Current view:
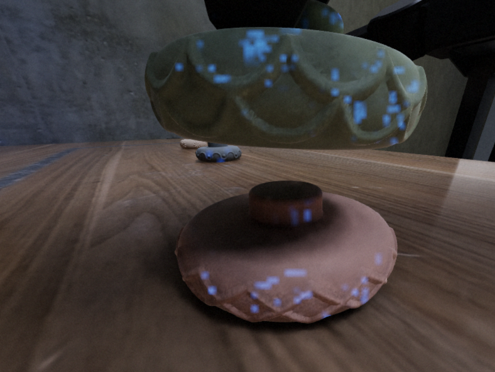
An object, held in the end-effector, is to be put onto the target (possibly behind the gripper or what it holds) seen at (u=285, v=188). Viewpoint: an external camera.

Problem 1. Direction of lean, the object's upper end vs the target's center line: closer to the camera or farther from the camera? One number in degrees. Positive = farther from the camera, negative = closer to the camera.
0

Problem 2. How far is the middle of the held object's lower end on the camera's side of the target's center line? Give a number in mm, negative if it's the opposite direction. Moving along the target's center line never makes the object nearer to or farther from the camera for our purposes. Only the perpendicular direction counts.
4.0

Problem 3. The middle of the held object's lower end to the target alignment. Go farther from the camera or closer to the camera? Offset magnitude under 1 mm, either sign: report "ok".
farther

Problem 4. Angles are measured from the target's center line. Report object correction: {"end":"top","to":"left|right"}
{"end":"top","to":"left"}

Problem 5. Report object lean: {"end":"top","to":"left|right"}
{"end":"top","to":"right"}

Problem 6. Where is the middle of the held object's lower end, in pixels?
x=285, y=138

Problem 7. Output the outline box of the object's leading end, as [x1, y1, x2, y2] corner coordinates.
[168, 132, 399, 152]

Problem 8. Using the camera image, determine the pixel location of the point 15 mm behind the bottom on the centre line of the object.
x=288, y=77

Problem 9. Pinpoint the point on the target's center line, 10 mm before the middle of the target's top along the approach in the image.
x=284, y=158

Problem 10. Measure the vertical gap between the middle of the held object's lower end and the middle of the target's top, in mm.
16.1

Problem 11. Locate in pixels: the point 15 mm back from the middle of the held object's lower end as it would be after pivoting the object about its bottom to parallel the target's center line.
x=285, y=77

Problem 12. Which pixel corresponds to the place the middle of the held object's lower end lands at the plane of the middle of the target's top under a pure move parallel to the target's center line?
x=286, y=191

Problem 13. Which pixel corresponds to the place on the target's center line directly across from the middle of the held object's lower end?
x=284, y=137
